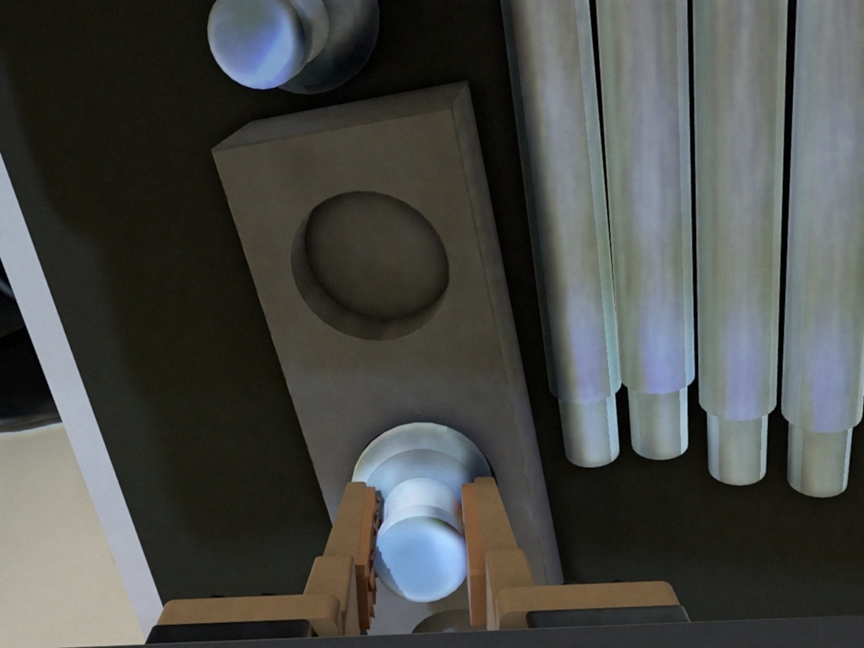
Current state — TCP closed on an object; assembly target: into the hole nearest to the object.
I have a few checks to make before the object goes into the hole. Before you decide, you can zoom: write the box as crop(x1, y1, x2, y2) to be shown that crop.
crop(180, 288, 540, 648)
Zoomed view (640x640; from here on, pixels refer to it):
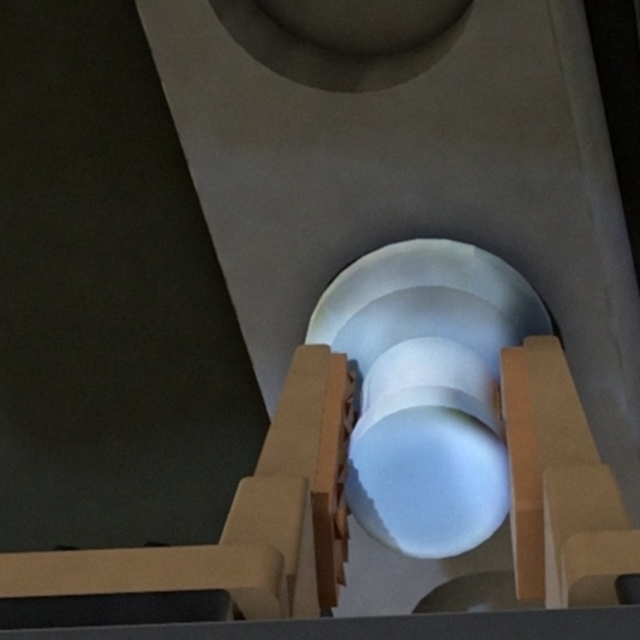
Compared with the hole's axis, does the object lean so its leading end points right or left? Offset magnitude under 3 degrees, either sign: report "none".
Left
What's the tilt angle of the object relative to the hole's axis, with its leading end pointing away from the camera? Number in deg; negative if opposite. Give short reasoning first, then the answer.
Leading end at (430, 356)
30 mm back along its center line: (429, 469)
If it were straight, that would be at (386, 513)
The difference has a component of 47.6 px toward the camera
At about 6.48 px/mm, that's 47.6 / 6.48 = 7.3 mm
Its rear end leans asin(7.3 / 30) = 14° that way, so its leading end points away from the camera
=> +14
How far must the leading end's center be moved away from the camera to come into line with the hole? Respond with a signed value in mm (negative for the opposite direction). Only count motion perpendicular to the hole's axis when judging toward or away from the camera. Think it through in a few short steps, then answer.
Leading end at (430, 356), hole at (436, 350)
Gap along the axis ≈ 7.7 mm
Pushed straight in, it lands at (439, 322)
Its miss has a component of 27.5 px toward the camera
Scale that way ≈ 5.76 px/mm
Offset = 27.5 / 5.76 = 4.8 mm
=> +4.8
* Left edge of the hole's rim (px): (312, 314)
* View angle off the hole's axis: 38 degrees
